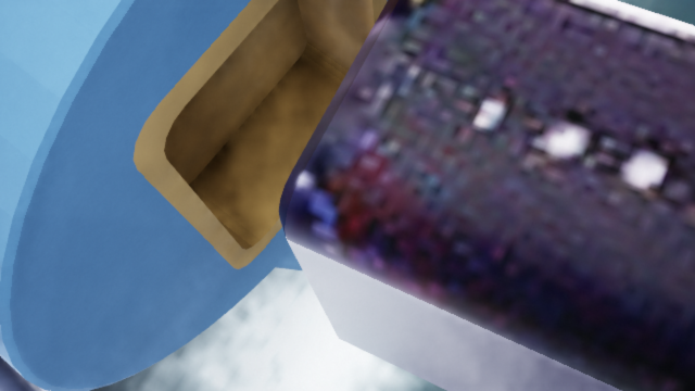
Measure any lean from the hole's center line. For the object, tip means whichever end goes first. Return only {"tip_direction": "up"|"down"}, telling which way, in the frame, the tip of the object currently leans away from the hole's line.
{"tip_direction": "down"}
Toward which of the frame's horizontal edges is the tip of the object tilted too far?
Toward the bottom edge
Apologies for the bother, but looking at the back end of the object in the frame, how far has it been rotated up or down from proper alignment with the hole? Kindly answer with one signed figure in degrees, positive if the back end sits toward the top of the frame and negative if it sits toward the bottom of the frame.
+13.0°
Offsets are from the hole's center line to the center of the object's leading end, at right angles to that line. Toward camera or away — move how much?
9.9 mm away from the camera.
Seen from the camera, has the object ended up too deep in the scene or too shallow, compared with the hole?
Too shallow
